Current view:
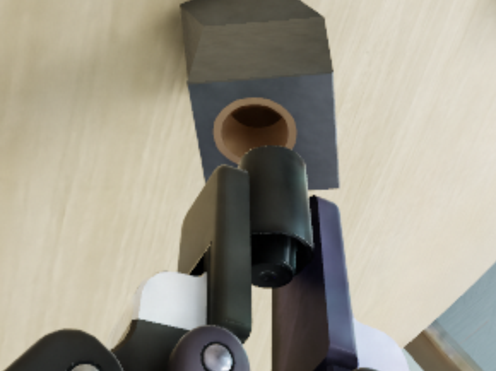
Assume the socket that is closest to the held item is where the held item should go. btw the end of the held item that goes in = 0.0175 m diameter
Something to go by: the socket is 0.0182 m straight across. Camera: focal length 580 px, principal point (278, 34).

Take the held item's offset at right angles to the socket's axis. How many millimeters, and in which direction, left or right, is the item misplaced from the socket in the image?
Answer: 4.7 mm, right

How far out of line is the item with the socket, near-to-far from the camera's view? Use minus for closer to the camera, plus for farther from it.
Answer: -5.4 mm

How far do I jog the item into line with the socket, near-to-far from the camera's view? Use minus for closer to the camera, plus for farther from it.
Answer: +5.4 mm

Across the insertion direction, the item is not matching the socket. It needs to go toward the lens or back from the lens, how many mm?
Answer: Back from the lens, 5.4 mm.

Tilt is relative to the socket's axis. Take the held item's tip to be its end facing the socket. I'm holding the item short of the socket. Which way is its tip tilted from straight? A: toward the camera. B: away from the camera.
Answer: A
